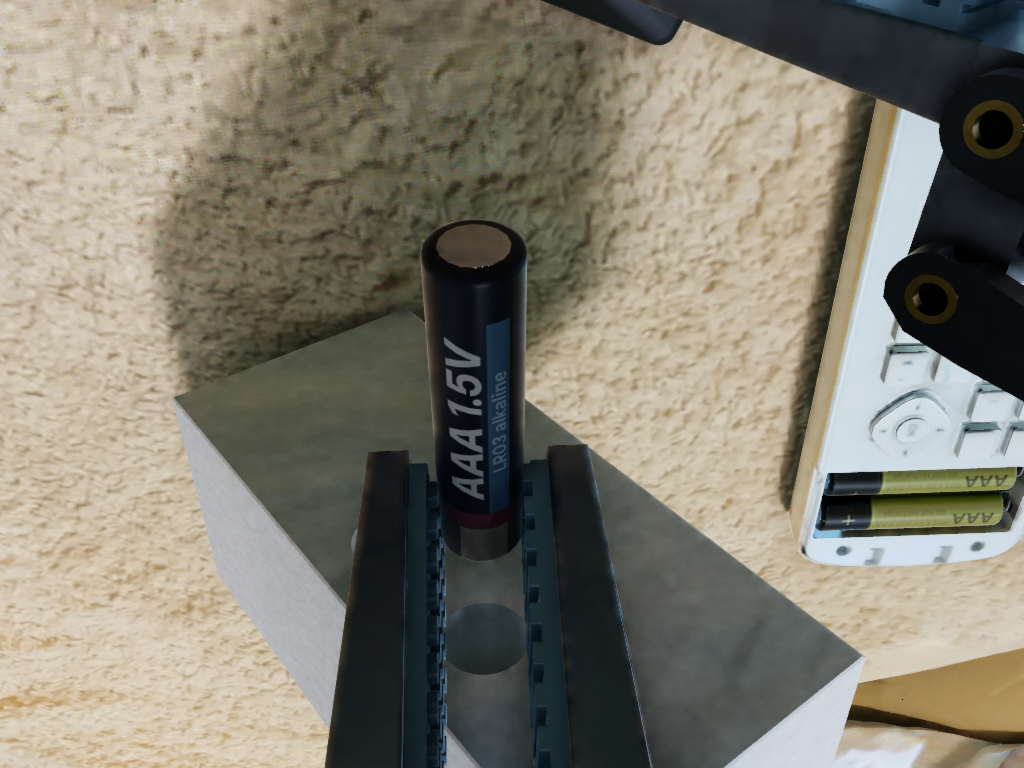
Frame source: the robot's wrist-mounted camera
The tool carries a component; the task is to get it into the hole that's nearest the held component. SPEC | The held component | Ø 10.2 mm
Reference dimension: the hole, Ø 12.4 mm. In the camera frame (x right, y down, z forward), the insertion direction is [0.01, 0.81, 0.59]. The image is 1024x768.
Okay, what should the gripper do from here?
Swing the component's rear end 7° away from the viewer, pivoting on its leading end. Then slide it straight in.
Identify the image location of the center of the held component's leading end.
(482, 536)
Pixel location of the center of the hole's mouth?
(484, 637)
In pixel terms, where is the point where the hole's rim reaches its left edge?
(438, 639)
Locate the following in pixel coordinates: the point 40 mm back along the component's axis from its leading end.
(474, 282)
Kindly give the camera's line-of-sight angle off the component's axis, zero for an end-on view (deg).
38°
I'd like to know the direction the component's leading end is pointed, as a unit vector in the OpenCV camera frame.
[0.00, 0.73, 0.68]
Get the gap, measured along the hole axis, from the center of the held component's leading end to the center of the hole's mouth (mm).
19.3 mm
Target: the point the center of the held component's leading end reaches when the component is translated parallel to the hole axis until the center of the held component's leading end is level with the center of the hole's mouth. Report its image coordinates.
(485, 637)
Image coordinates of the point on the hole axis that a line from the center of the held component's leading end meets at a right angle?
(480, 536)
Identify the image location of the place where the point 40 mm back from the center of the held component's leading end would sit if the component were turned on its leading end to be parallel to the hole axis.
(472, 254)
